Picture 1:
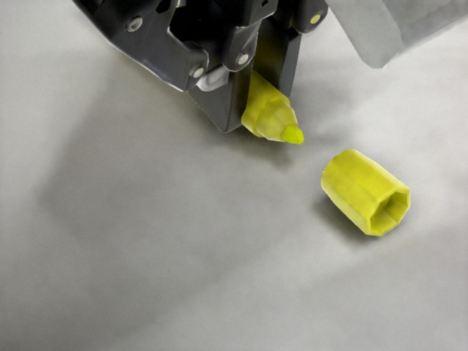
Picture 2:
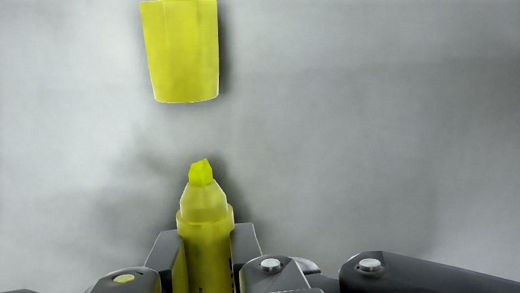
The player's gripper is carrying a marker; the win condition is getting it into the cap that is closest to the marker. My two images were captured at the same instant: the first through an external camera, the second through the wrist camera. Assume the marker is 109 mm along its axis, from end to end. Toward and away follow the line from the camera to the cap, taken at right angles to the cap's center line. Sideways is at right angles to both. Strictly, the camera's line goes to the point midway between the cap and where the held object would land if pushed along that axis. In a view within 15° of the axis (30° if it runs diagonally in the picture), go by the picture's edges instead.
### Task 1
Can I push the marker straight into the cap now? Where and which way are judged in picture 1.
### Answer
Yes. It's lined up and straight, so push it straight in.
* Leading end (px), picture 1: (302, 143)
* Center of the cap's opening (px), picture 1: (340, 170)
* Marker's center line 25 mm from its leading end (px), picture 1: (253, 101)
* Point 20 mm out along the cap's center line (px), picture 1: (300, 135)
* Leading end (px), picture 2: (199, 158)
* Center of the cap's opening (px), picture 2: (187, 97)
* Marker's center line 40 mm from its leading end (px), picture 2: (214, 286)
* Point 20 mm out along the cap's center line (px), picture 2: (193, 169)
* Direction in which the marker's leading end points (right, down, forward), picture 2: [-0.06, -0.96, -0.28]
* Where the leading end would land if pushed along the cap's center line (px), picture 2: (194, 96)
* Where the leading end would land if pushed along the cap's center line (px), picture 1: (335, 172)
